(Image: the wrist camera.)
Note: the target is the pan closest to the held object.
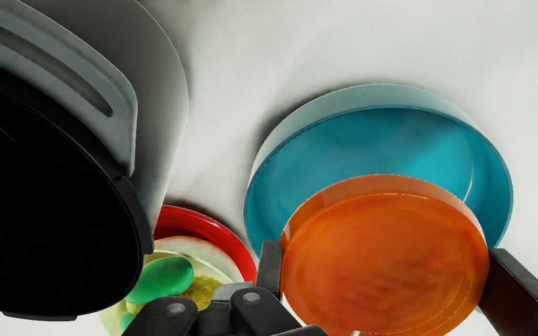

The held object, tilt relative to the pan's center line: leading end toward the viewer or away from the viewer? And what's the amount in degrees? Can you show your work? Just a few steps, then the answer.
Leading end at (376, 258)
10 mm back along its center line: (381, 277)
If it were straight, that would be at (380, 279)
The difference has a component of 1.6 px toward the viewer
At about 2.06 px/mm, that's 1.6 / 2.06 = 0.8 mm
Its back end leans asin(0.8 / 10) = 5° that way, so its leading end points away from the viewer
Answer: Away, 5°

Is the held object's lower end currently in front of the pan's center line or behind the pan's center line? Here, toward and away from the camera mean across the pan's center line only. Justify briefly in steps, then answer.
Leading end at (376, 258), pan at (373, 221)
Gap along the axis ≈ 36.9 mm
Pushed straight in, it lands at (365, 195)
Its miss has a component of 26.5 px toward the viewer
Scale that way ≈ 1.81 px/mm
Offset = 26.5 / 1.81 = 14.6 mm
Answer: In front
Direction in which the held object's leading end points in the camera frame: [0.05, -0.49, 0.87]
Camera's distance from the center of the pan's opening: 20.8 cm
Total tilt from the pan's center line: 5°
